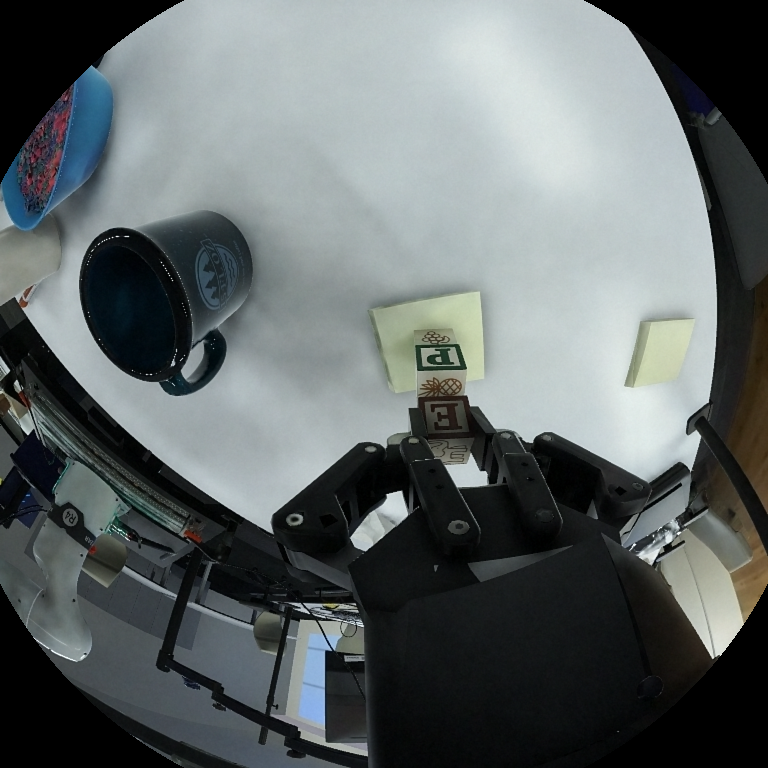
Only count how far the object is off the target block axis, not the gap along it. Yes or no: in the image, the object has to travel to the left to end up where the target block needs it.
No
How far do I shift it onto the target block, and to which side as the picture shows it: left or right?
2.4 mm to the right
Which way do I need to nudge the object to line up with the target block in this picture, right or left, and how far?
Right, 2.4 mm
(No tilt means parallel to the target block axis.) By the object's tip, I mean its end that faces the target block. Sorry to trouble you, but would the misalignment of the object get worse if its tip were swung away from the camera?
No
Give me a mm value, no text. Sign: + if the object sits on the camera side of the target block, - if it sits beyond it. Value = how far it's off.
-13.0
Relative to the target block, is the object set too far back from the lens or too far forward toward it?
Too far back from the lens, 13.0 mm.
